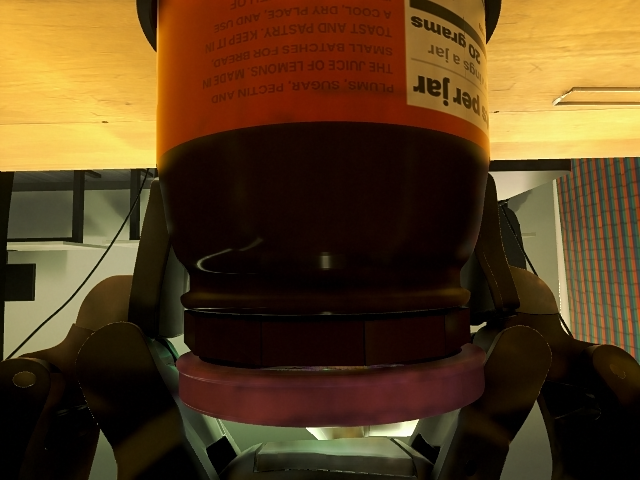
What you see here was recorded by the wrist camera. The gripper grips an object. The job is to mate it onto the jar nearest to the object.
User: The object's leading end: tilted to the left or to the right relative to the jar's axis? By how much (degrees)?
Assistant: left, 1°
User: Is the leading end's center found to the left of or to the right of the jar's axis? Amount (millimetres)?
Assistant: right, 0.9 mm
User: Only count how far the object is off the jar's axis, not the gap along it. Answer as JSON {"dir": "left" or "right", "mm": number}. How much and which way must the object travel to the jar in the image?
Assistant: {"dir": "left", "mm": 0.9}
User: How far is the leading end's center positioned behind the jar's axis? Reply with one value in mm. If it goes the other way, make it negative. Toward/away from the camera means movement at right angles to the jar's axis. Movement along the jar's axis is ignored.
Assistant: +3.5
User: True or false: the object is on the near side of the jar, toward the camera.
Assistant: False
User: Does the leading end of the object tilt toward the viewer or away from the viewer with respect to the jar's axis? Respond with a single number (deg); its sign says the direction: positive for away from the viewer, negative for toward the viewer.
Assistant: +4
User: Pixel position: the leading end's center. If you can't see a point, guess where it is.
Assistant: (329, 348)
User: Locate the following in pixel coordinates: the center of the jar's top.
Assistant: (325, 335)
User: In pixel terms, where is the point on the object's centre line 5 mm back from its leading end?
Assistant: (330, 370)
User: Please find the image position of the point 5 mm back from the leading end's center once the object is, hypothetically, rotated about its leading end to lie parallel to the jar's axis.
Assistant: (330, 370)
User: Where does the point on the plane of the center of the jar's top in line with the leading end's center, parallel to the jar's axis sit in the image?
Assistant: (329, 333)
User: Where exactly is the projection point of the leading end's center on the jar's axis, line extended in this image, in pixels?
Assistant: (325, 351)
